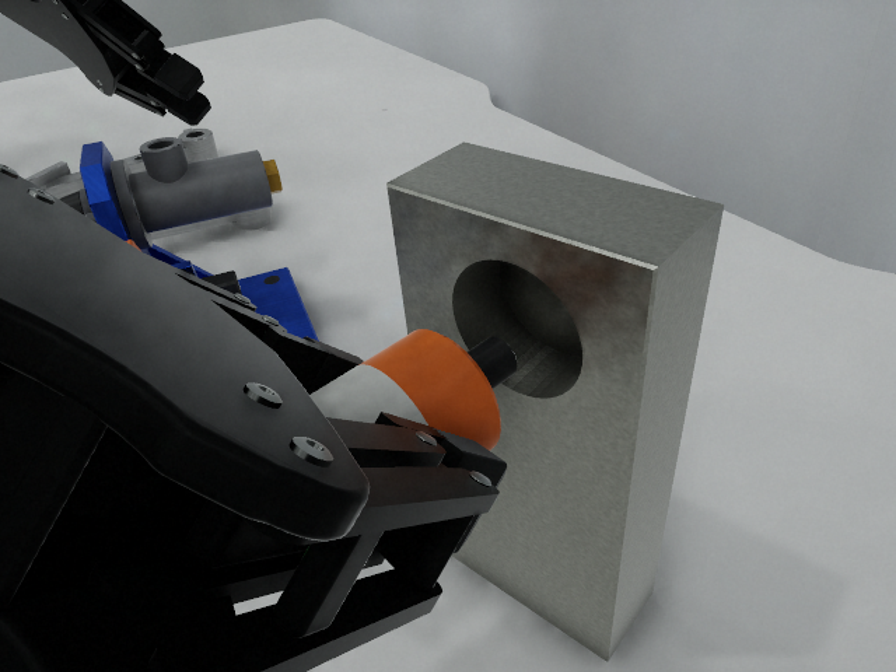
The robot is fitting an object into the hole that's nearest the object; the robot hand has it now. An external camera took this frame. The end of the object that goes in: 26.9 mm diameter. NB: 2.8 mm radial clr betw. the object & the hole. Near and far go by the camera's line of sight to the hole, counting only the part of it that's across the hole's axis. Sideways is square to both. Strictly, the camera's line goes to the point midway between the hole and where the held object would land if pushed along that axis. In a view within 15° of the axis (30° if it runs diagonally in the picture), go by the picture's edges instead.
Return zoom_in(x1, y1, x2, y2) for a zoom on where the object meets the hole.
zoom_in(370, 190, 690, 510)
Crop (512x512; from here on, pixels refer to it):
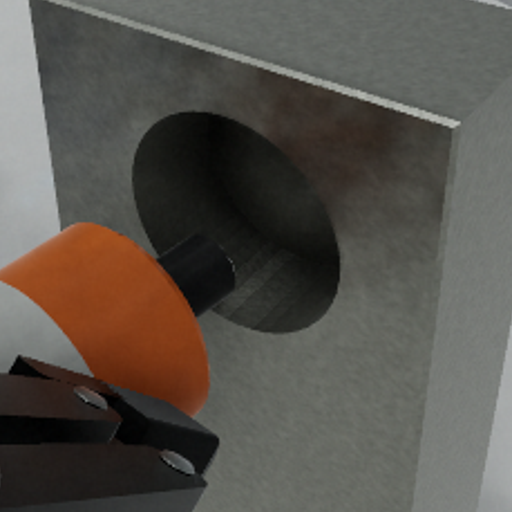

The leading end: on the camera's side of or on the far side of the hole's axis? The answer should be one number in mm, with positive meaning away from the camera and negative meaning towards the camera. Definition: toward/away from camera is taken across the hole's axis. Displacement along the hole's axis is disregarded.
1.7

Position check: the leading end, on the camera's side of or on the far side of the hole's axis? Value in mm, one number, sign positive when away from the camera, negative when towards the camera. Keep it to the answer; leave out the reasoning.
1.7

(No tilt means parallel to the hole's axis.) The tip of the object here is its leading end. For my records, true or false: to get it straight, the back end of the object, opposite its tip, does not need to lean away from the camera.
True

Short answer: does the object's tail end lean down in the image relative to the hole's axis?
No

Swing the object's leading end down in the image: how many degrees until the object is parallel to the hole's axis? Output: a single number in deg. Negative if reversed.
-5
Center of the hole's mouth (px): (229, 226)
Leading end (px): (212, 263)
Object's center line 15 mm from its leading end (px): (125, 324)
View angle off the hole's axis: 50°
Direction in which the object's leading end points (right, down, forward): [0.74, -0.47, 0.49]
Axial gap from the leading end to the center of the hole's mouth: 4.6 mm
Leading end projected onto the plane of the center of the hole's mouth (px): (234, 245)
